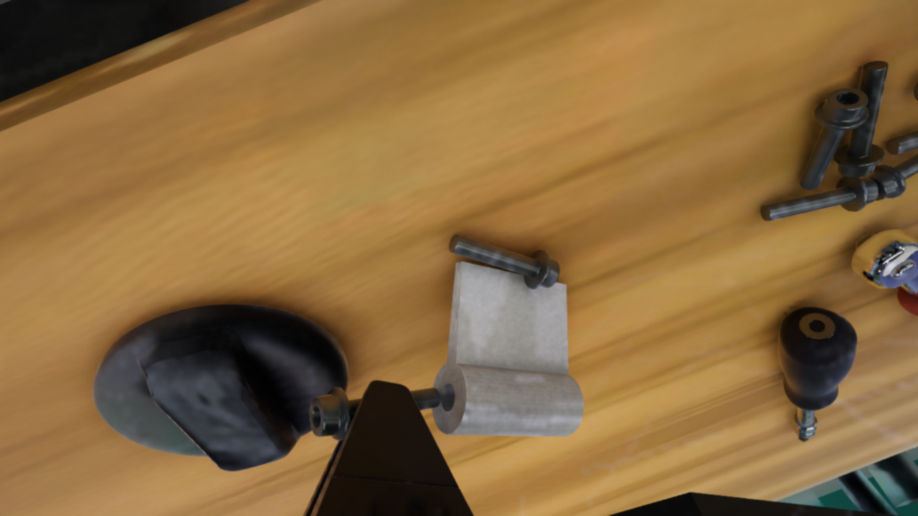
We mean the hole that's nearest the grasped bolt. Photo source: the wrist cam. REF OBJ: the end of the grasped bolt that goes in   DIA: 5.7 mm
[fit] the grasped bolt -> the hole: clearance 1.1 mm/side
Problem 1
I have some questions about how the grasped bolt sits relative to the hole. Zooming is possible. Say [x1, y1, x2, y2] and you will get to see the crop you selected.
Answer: [380, 350, 480, 450]
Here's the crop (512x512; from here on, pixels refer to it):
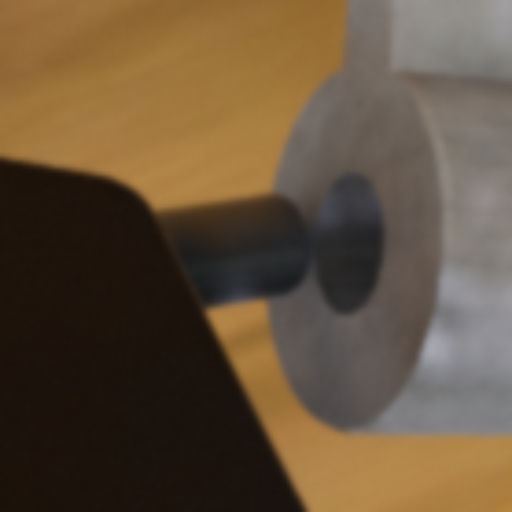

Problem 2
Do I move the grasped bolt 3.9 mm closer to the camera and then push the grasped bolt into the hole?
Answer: No. Swing the grasped bolt's tail end 10° up in the image and 7° farther from the camera, pivoting on its leading end. Then make that move, and guide it straight in.
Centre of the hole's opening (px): x=348, y=243
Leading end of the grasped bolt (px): x=283, y=242
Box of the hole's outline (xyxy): [314, 172, 384, 315]
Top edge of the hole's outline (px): x=353, y=171
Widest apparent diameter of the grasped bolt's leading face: 104 px
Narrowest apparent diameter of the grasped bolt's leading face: 57 px
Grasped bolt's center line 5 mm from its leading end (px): x=211, y=254
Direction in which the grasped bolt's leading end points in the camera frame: [0.78, 0.04, 0.62]
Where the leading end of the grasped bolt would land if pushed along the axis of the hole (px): x=315, y=244
